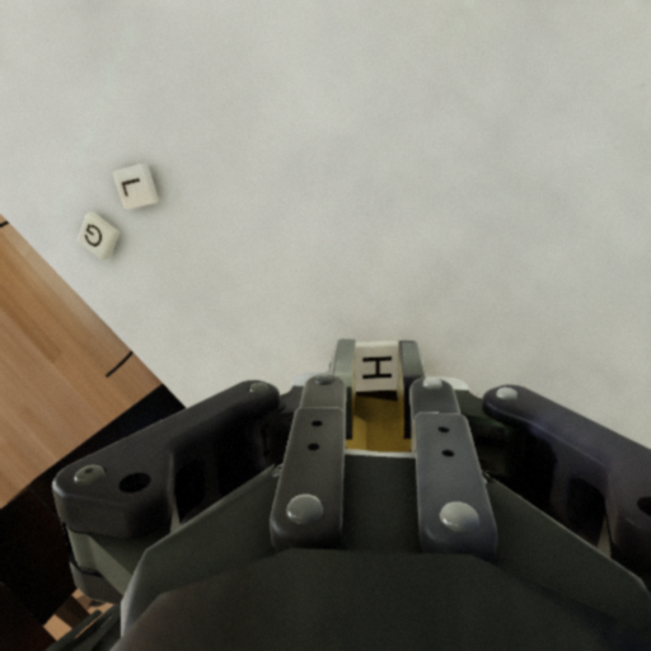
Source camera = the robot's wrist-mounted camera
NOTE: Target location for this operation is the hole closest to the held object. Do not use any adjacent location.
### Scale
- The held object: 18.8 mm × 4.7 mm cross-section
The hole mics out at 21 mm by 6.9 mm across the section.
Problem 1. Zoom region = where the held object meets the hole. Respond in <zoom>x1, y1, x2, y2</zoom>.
<zoom>320, 330, 450, 460</zoom>
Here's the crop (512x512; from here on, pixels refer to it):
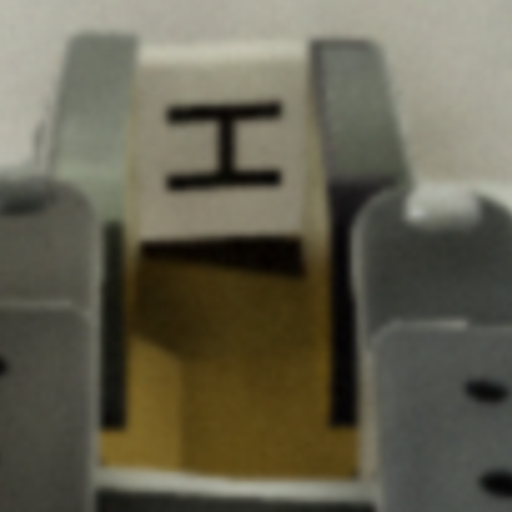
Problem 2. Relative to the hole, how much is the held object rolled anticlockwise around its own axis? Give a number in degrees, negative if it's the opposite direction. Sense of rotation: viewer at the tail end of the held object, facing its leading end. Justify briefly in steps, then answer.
Across its leading end, its midline runs from (126, 233) to (318, 224)
Matched to the hole, that would run from (129, 218) to (319, 239)
So it's rolled about 20° anticlockwise
Answer: 20
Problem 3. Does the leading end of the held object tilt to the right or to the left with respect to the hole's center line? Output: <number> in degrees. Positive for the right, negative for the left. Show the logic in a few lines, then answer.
Leading end at (222, 229)
10 mm back along its center line: (223, 135)
If it were straight, that would be at (225, 136)
The difference has a component of 2.2 px to the left
At about 10.53 px/mm, that's 2.2 / 10.53 = 0.2 mm
Its tail end leans asin(0.2 / 10) = 1° that way, so its leading end points to the right
Answer: 1
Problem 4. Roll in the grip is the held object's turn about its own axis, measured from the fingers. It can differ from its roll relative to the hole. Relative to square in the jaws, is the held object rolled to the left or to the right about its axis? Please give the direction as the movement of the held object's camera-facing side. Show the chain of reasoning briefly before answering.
Across its leading end, its midline runs from (126, 233) to (318, 224)
Square in the fingers, that would run from (126, 227) to (320, 230)
So it's rolled about 8° to the right
Answer: Right
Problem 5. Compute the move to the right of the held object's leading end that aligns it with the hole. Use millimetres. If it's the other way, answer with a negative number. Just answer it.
0.7
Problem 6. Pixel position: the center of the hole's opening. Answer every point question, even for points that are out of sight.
(229, 248)
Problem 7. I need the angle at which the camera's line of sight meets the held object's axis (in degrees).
62°
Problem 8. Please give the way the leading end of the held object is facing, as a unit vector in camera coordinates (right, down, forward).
[0.03, 0.94, 0.34]
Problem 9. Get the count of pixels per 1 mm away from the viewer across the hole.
5.1
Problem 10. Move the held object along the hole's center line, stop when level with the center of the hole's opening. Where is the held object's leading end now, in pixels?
(222, 233)
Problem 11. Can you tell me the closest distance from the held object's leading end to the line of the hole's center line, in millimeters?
3.0 mm
